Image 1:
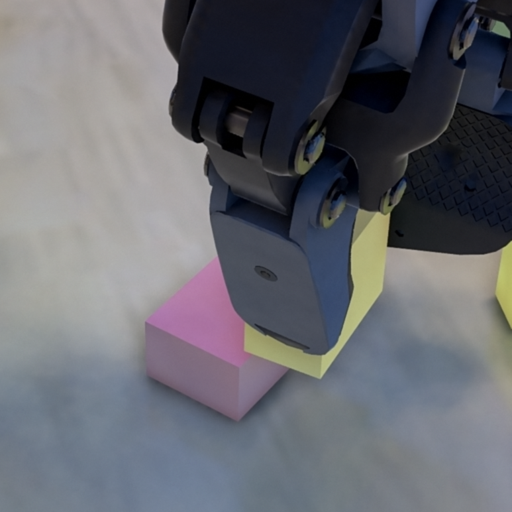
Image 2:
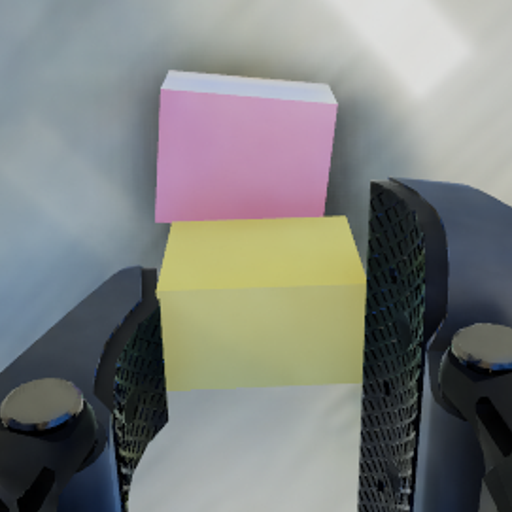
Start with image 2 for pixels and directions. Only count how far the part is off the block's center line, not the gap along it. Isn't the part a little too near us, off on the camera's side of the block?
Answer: No
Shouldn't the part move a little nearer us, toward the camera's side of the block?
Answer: Yes
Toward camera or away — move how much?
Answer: 17.8 mm toward the camera.
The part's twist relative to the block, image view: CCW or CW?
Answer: CCW
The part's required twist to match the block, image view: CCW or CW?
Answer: CW
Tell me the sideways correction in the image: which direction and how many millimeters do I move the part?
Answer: Left, 2.6 mm
